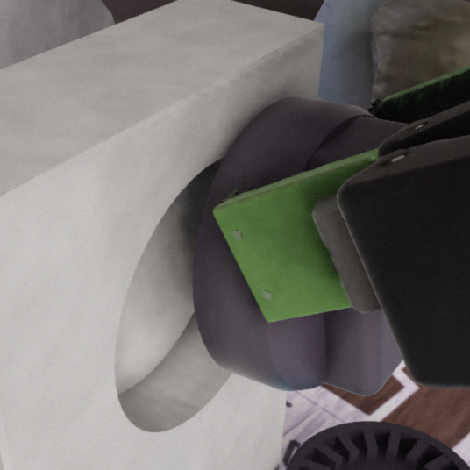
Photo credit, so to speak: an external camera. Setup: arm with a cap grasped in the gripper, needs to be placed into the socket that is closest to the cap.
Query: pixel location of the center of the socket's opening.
(208, 297)
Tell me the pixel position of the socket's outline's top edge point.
(262, 158)
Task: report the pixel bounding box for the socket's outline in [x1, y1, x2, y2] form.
[115, 153, 283, 432]
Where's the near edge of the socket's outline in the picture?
(132, 275)
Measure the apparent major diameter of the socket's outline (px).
297 px
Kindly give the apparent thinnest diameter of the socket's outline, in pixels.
135 px
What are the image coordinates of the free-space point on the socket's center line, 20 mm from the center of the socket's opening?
(289, 330)
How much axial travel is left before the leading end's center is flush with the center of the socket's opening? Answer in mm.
5.5 mm
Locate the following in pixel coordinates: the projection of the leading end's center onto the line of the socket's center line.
(230, 306)
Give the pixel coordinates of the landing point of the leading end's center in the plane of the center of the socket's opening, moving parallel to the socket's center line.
(255, 232)
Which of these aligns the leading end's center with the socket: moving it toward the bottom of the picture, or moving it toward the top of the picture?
down
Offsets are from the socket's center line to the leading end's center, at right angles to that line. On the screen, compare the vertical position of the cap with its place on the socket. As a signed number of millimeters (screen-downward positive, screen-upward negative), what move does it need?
+16.9 mm
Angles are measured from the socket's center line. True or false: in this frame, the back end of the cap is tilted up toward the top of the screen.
True
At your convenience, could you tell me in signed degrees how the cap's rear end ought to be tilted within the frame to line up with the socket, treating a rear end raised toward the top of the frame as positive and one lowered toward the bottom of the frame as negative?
-5°
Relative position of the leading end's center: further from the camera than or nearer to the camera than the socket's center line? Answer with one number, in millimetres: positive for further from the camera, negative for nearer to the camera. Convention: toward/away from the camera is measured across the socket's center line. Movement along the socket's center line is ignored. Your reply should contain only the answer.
9.8
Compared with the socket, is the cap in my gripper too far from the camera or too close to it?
It's too far from the camera.
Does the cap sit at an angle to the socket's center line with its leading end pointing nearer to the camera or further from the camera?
further
